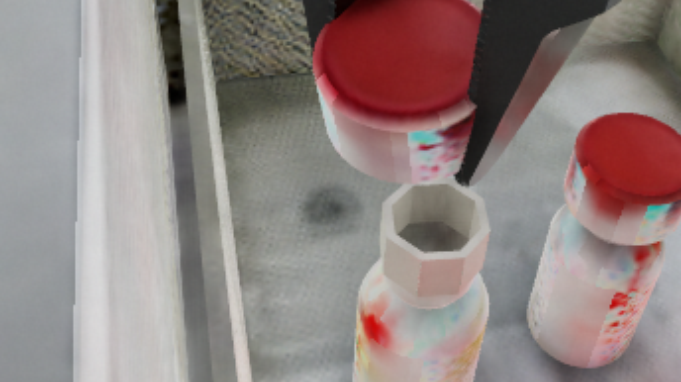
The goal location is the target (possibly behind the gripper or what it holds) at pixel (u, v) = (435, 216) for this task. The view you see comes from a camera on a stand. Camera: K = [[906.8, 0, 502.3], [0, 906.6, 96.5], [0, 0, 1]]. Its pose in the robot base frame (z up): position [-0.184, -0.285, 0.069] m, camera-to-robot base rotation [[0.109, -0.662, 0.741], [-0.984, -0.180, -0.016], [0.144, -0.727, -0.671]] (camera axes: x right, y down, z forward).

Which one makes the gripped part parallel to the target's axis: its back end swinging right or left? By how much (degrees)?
6 degrees right

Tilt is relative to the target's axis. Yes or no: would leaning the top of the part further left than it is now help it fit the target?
no

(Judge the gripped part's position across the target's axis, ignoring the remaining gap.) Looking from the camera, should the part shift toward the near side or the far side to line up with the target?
Far side

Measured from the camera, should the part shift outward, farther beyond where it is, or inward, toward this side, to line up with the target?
Outward

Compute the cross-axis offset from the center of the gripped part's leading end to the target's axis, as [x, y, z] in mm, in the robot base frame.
[8.8, -4.5, 0.0]

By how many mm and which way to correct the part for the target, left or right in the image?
5 mm right

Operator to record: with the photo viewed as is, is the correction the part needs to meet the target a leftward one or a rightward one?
Rightward

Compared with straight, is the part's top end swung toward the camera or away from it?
The top end is swung toward the camera.

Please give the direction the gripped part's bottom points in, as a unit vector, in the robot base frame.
[0.19, -0.09, -0.98]

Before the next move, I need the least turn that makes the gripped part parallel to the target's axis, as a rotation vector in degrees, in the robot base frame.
[5, 11, 0]

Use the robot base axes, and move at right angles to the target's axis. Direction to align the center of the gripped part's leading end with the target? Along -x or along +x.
+x

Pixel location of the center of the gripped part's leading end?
(413, 111)

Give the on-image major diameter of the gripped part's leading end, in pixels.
175

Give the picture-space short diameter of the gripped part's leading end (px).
140

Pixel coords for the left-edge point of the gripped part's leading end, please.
(326, 105)

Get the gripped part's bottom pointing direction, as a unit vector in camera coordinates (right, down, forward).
[-0.03, 0.60, 0.80]

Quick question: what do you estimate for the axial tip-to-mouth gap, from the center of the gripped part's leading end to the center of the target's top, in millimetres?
31

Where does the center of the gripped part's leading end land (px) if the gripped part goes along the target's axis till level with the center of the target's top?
(397, 254)

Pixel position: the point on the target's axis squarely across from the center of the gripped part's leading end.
(457, 74)

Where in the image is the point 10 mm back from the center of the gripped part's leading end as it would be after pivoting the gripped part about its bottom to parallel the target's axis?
(419, 53)
